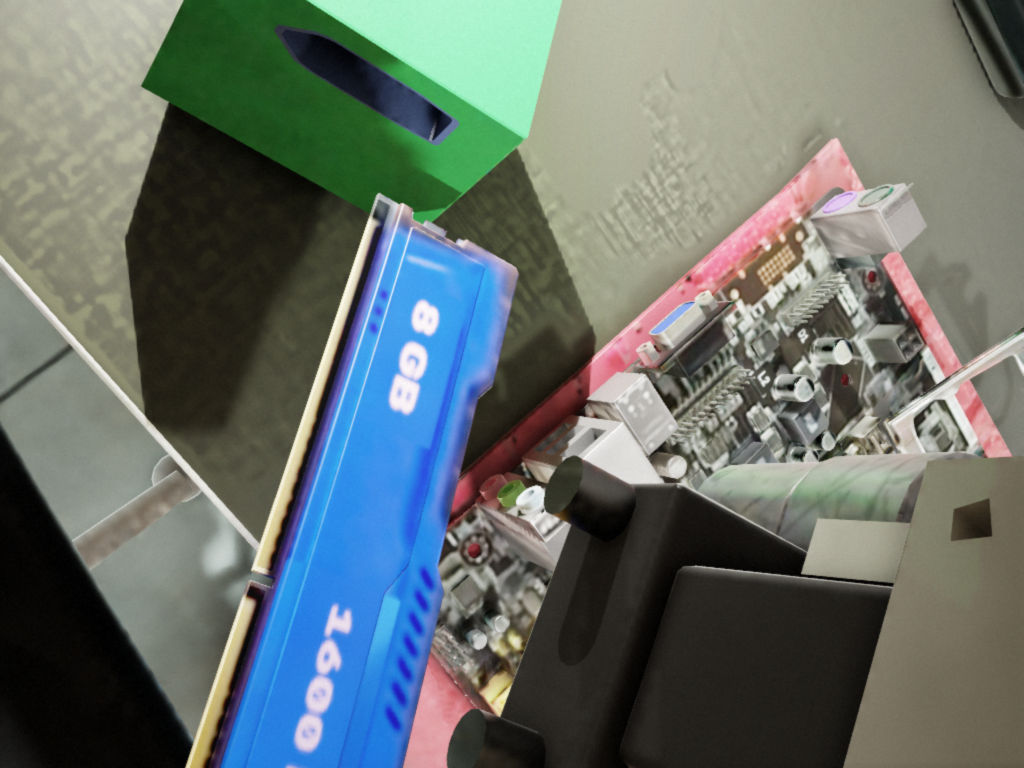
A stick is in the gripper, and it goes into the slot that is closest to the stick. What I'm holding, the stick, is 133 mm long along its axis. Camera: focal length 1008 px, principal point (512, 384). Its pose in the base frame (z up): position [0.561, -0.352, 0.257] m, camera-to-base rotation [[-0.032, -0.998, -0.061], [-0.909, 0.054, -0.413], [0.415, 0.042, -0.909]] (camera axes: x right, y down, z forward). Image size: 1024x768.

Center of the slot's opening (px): (366, 83)
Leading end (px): (447, 234)
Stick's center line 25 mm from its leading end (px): (418, 337)
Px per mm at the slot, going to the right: 5.1
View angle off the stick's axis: 54 deg
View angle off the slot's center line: 48 deg

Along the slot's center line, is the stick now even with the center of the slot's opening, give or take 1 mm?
No
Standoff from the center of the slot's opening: 22.3 mm
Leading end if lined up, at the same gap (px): (335, 166)
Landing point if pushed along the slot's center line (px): (470, 151)

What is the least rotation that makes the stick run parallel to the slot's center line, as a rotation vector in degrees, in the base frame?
[0, 0, 0]

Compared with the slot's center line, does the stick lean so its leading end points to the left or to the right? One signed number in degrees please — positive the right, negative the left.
0

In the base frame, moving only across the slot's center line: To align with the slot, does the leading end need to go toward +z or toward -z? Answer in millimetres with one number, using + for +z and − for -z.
1.6

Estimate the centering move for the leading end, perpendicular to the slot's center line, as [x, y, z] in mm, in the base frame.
[12.5, 22.9, 1.6]

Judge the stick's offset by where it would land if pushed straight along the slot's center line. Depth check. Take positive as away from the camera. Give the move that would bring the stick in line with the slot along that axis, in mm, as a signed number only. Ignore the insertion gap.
-8.8

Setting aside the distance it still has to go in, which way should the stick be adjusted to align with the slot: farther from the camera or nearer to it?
Nearer

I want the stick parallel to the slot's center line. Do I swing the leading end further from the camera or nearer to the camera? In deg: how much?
0 deg
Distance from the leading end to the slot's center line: 26.1 mm
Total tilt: 0 deg
